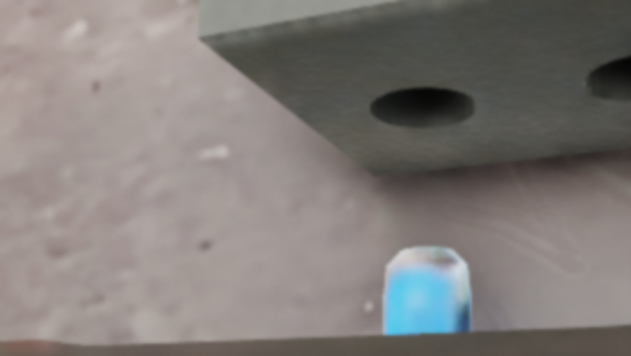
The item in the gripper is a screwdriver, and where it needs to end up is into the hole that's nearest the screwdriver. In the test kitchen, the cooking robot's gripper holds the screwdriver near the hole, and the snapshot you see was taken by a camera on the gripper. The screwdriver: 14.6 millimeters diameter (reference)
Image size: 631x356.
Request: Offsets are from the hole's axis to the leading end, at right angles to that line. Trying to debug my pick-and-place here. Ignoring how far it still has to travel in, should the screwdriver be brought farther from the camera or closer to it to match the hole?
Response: Closer

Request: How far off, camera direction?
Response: 2 mm too far from the camera.

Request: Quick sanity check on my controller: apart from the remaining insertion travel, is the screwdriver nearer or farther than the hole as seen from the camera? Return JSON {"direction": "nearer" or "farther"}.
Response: {"direction": "farther"}
